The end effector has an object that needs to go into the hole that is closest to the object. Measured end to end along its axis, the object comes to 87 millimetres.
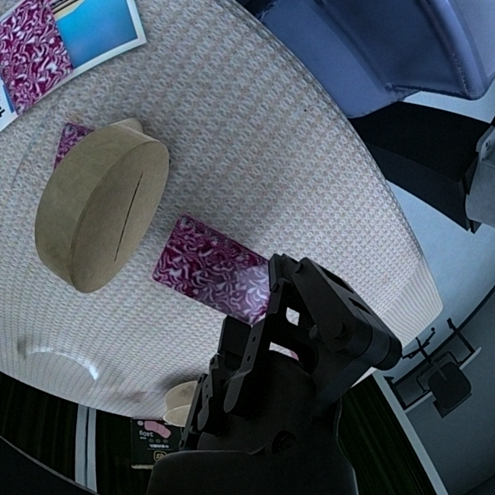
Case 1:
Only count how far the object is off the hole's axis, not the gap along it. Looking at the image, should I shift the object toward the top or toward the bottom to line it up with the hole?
Shift it toward the top of the image.
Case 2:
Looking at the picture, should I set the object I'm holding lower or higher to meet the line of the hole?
higher
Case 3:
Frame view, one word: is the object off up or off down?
down
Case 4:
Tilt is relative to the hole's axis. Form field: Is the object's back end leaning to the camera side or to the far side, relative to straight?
The back end leans 6° to the far side.
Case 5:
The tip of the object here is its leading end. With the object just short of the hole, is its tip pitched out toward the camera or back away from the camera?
Out toward the camera
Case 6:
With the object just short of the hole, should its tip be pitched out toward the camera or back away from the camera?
Back away from the camera
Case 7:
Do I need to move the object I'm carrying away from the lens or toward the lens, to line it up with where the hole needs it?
I need to move it toward the lens.
